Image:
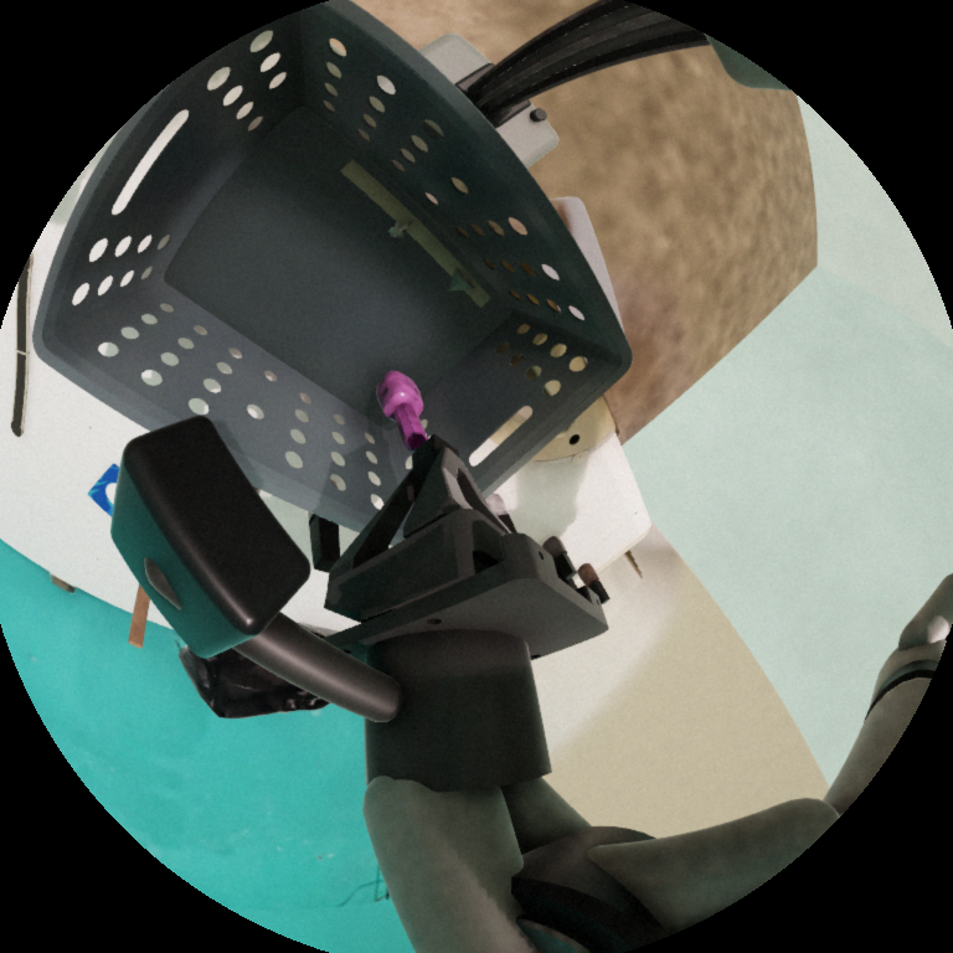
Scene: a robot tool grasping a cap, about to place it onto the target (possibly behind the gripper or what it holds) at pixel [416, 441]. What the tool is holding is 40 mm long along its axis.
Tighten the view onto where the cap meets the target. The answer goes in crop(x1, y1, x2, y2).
crop(370, 380, 500, 510)
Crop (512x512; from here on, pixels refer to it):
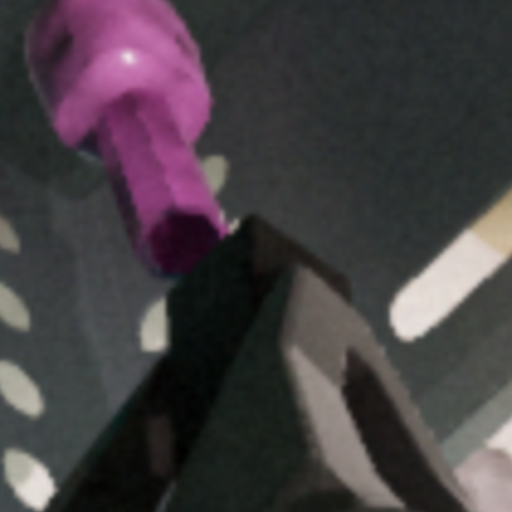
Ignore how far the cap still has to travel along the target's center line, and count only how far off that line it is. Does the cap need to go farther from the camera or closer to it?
Farther from the camera, by 2.1 mm.
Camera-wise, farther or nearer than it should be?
Nearer
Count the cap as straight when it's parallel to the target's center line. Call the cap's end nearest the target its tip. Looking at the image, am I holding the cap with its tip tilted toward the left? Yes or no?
No
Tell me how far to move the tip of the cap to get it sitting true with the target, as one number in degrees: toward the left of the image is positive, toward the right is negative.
13.2°
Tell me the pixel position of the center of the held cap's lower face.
(258, 291)
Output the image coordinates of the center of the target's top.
(182, 243)
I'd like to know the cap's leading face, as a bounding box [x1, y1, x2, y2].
[161, 210, 355, 365]
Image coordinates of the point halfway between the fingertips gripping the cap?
(260, 338)
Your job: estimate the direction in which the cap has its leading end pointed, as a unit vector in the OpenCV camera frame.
[-0.11, -0.66, 0.75]
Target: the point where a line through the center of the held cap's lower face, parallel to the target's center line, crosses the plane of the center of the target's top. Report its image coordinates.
(224, 213)
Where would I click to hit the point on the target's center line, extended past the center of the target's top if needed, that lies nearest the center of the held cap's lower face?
(213, 322)
